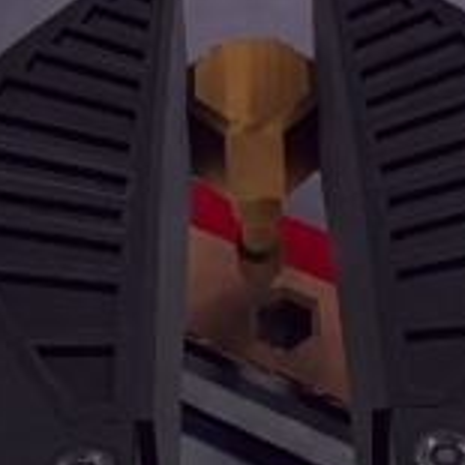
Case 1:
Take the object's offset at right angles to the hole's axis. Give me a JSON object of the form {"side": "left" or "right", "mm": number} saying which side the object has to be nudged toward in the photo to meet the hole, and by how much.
{"side": "right", "mm": 2.8}
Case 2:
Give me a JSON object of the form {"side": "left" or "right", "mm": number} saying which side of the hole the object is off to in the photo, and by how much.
{"side": "left", "mm": 2.8}
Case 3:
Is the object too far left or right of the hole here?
left
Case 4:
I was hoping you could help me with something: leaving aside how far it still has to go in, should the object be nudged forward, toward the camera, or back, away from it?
forward
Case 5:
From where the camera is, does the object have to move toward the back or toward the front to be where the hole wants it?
front
